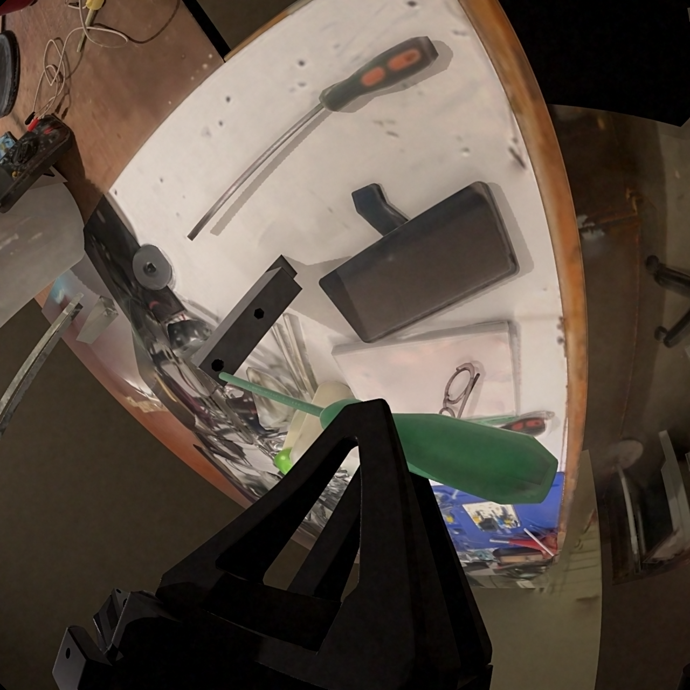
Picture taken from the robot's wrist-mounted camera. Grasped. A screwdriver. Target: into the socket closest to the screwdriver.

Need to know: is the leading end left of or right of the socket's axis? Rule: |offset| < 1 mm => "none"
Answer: none
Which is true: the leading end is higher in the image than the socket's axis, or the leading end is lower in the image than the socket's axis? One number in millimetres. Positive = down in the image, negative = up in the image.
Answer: 5
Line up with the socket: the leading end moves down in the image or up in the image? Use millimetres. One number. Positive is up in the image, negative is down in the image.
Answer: 5
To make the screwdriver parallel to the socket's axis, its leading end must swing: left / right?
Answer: right
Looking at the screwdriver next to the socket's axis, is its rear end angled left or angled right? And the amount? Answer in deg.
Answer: 6° right
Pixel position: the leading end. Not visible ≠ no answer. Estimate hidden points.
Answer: [222, 375]
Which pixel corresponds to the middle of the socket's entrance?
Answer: [217, 365]
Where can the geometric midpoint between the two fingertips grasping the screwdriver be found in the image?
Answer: [380, 422]
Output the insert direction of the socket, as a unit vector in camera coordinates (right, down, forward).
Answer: [-0.57, -0.07, 0.82]
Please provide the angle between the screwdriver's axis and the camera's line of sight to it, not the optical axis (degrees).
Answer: 22
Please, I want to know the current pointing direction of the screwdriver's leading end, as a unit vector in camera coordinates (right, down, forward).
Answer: [-0.65, -0.06, 0.75]
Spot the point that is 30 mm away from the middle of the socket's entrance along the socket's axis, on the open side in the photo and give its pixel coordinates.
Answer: [227, 370]
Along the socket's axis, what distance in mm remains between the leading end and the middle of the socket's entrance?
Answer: Hard to tell from nearly end-on: roughly 0 to 20 mm. A look from the side would settle it.
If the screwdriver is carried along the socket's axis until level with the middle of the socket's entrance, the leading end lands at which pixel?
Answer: [217, 372]
